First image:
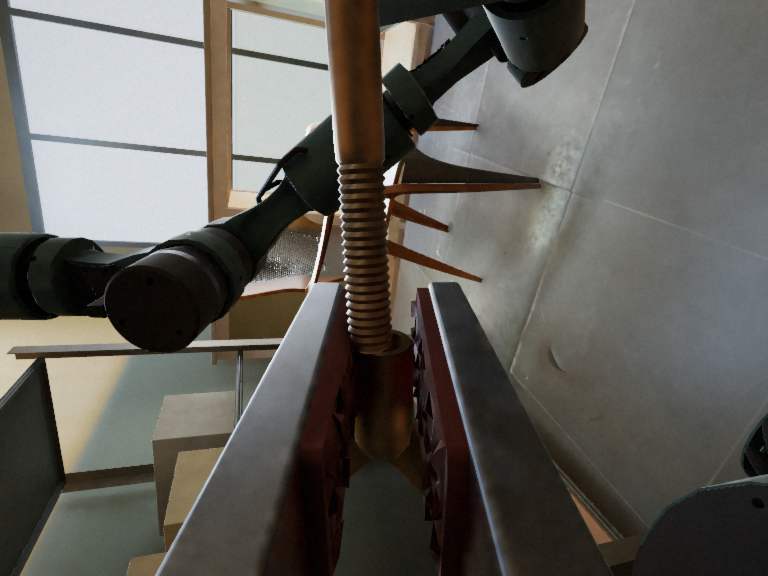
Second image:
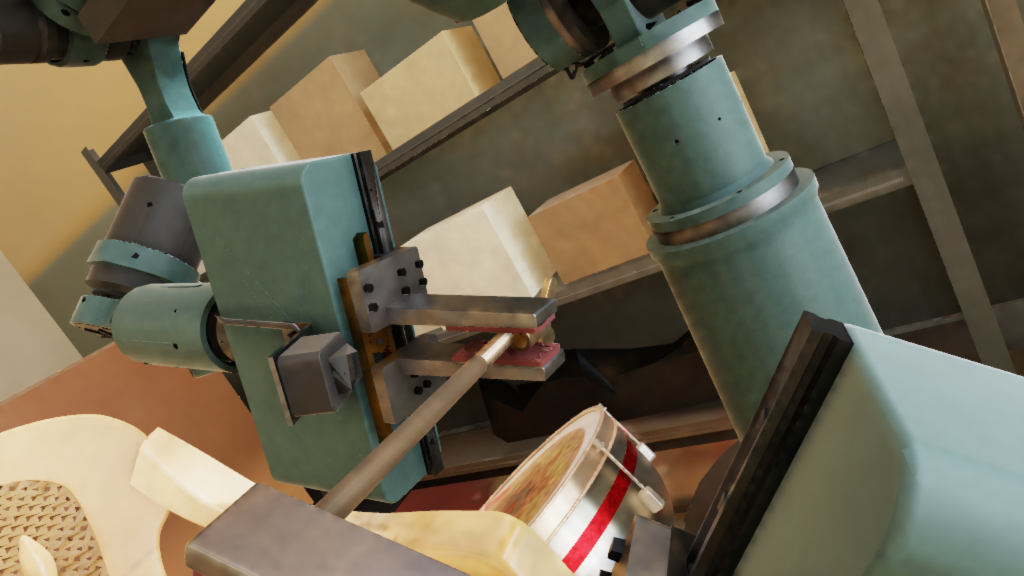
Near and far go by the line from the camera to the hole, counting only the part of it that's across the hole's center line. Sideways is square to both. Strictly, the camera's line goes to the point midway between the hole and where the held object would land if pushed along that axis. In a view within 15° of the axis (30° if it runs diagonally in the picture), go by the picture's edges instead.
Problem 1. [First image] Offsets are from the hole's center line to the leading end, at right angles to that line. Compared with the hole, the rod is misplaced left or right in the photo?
Left
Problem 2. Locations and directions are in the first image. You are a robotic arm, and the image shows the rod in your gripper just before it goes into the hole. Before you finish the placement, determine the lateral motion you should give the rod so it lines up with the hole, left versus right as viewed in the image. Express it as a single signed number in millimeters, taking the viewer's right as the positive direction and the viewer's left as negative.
+1.7 mm
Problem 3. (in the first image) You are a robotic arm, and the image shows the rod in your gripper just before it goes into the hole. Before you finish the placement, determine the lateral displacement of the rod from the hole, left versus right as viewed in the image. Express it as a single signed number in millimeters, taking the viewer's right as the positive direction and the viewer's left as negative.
-1.7 mm
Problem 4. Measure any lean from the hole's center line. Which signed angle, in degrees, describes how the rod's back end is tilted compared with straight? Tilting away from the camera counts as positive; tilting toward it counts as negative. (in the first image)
+8°
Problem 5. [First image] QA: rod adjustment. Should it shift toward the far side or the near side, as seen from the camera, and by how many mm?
Far side, 4.4 mm
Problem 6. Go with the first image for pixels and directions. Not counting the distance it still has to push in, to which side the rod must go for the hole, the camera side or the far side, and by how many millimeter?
To the far side, 4.4 mm.
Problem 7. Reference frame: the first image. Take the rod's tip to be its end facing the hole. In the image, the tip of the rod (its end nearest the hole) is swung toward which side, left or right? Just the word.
right
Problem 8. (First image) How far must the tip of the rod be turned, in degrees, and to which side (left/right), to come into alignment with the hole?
2 degrees, left
